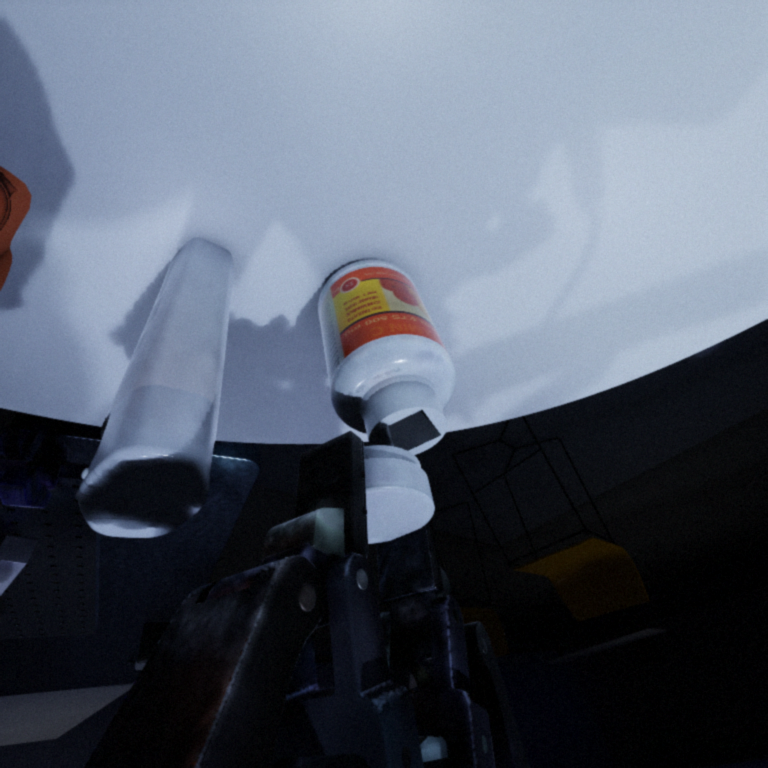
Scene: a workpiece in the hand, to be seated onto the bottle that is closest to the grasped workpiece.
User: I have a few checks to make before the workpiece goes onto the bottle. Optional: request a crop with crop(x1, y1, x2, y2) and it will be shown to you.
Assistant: crop(160, 250, 480, 570)
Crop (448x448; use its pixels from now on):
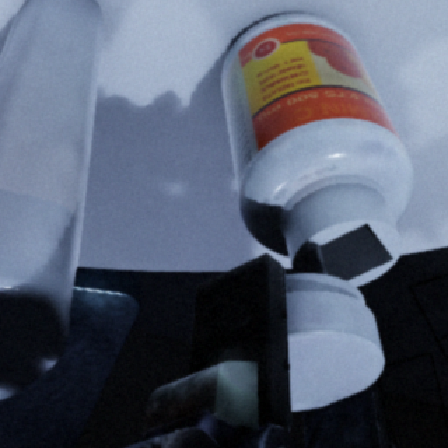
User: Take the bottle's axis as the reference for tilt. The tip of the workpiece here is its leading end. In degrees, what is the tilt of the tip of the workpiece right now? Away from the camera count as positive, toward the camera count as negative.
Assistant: +2.0°
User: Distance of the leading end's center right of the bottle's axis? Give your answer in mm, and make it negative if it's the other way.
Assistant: -18
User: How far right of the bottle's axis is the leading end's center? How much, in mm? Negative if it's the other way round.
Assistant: -18
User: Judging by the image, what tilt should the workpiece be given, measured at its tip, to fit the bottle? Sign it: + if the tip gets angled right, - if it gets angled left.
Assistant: -4.3°
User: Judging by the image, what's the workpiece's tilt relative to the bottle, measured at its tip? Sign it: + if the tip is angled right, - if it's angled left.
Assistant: 4.3°
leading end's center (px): [295, 316]
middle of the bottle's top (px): [347, 258]
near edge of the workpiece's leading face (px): [281, 275]
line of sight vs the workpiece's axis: 58.5 degrees
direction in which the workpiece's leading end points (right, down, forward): [-0.13, -0.70, 0.71]
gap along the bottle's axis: 15 mm
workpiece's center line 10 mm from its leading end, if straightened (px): [303, 351]
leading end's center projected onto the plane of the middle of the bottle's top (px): [286, 269]
